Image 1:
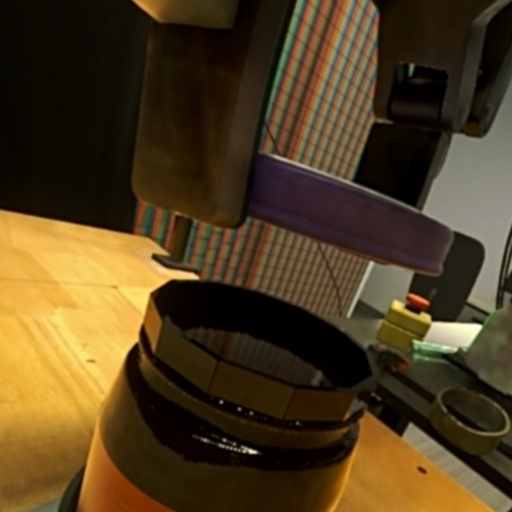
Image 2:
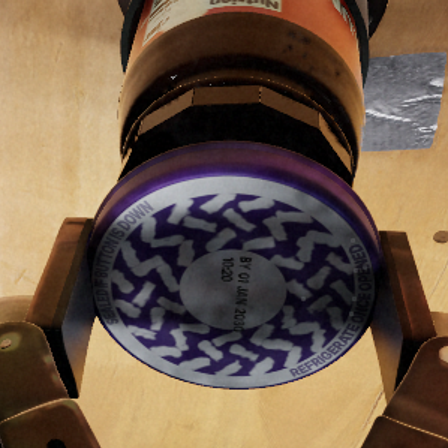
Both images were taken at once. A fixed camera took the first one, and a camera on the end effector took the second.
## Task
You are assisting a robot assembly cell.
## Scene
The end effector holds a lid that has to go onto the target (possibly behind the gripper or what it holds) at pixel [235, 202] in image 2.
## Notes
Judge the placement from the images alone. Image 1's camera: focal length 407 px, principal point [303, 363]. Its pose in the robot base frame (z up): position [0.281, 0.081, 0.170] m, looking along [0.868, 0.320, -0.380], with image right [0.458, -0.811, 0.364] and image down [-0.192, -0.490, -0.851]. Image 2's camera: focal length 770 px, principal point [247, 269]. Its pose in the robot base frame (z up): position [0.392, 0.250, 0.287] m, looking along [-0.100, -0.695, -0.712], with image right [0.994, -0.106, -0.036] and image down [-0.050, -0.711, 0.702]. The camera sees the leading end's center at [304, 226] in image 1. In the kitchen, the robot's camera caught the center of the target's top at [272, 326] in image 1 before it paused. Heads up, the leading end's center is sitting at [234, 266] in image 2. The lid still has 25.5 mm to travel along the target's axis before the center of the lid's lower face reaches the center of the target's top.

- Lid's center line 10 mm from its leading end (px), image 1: [317, 183]
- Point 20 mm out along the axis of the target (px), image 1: [300, 252]
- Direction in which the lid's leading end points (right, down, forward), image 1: [-0.31, 0.89, 0.34]
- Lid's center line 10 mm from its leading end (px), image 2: [232, 295]
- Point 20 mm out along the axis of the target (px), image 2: [231, 256]
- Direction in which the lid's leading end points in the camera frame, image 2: [0.03, -0.65, 0.76]
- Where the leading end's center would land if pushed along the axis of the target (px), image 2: [239, 195]
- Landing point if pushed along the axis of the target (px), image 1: [268, 322]

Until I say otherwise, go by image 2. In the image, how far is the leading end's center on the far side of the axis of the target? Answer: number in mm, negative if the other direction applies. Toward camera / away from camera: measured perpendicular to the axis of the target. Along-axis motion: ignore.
-2.4

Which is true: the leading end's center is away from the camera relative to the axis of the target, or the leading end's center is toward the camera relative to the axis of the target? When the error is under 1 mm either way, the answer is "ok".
Toward

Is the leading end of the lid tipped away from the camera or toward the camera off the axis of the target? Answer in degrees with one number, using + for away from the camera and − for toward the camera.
+4
